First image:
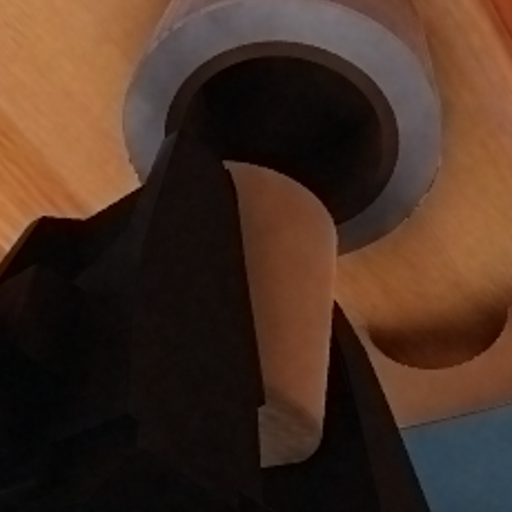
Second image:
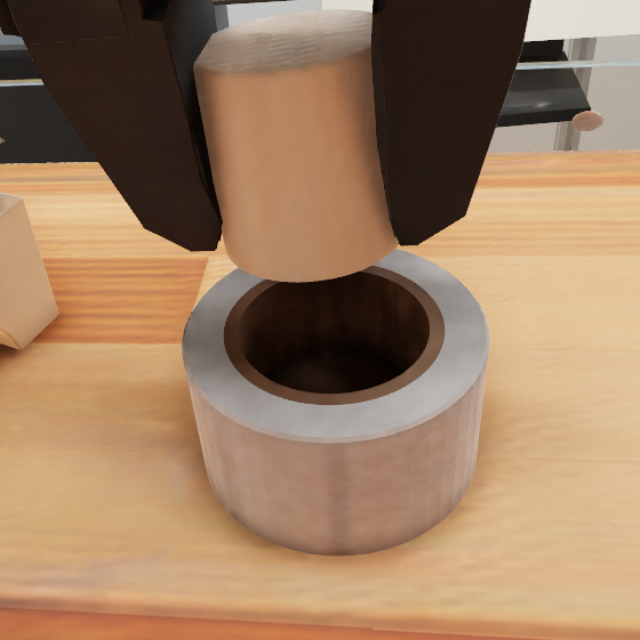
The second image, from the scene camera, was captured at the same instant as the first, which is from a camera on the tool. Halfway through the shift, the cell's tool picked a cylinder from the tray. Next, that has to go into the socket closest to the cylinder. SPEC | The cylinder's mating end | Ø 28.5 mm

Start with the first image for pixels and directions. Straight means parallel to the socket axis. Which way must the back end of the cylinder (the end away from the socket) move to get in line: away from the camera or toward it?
Toward it

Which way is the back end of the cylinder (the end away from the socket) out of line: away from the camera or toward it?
Away from the camera

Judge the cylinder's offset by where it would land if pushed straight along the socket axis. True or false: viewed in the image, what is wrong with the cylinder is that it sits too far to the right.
False

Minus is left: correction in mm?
4.3 mm

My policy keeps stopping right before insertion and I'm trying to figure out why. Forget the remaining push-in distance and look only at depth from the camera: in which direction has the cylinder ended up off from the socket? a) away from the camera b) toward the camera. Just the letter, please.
a
